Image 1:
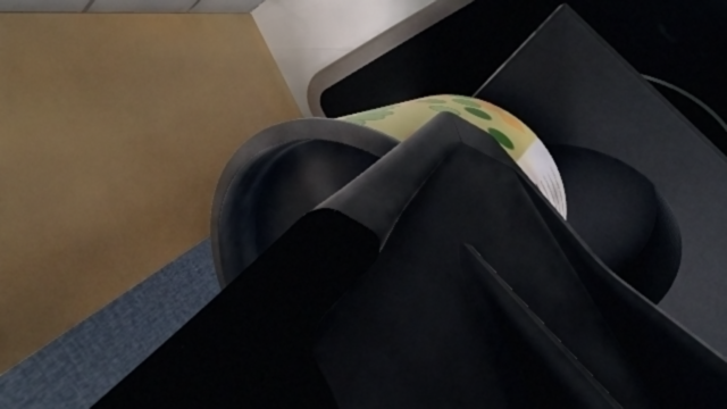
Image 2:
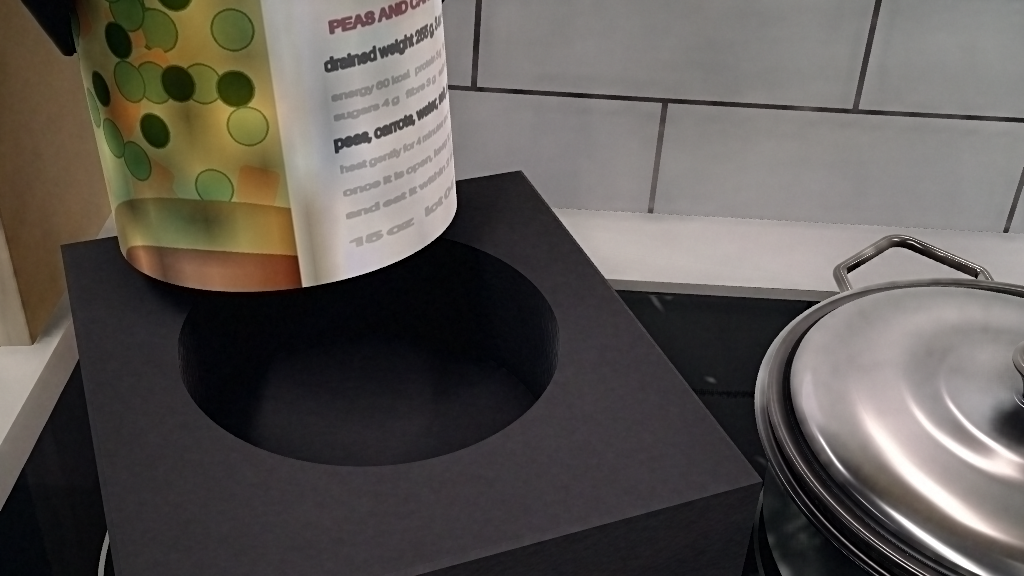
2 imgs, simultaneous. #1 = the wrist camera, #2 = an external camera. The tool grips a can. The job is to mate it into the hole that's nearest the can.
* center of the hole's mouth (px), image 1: (538, 252)
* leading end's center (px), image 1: (443, 206)
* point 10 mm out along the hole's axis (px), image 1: (538, 271)
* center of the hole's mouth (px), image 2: (371, 333)
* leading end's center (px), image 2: (291, 215)
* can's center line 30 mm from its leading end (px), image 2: (268, 62)
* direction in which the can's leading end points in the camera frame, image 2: [0.05, 0.88, 0.46]
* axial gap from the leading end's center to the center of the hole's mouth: 7.7 mm
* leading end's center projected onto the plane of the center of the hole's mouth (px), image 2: (293, 248)
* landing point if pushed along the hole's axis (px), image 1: (449, 196)
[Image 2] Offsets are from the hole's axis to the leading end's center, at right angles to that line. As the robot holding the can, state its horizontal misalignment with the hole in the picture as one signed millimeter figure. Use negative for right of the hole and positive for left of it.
+13.5 mm
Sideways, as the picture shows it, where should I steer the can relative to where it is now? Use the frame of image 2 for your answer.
Further right
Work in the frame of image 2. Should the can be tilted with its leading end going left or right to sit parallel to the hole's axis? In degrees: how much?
left, 4.0°
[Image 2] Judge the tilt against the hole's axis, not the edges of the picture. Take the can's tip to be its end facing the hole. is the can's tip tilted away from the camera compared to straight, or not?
no
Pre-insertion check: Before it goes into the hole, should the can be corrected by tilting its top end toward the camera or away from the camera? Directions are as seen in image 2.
Its top end should be tilted 8.7° toward the camera.
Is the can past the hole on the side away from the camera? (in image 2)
Yes
